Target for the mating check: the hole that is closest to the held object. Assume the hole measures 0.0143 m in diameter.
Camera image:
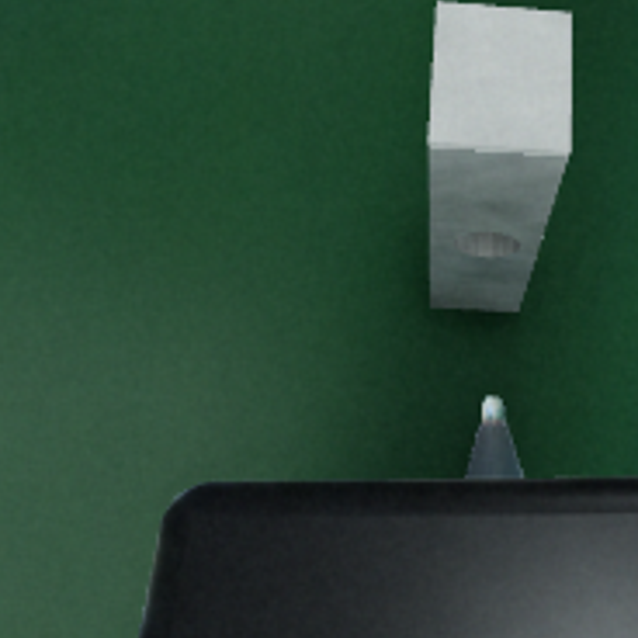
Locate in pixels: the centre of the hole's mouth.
[487, 245]

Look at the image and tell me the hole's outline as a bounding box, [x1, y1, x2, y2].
[453, 232, 520, 257]

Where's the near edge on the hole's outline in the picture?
[487, 232]

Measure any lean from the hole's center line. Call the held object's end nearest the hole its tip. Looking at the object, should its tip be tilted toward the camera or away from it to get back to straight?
away

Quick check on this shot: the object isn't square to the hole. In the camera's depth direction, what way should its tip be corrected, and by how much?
Away from the camera, 9°

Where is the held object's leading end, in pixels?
[492, 397]

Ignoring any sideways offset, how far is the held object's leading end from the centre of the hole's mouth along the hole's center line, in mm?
33.2 mm

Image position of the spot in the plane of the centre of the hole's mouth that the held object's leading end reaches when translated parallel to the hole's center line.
[497, 244]

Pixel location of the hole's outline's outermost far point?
[486, 257]

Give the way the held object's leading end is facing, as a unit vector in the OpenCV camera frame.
[-0.02, -0.99, 0.15]

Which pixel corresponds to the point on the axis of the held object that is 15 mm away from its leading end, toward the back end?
[494, 473]
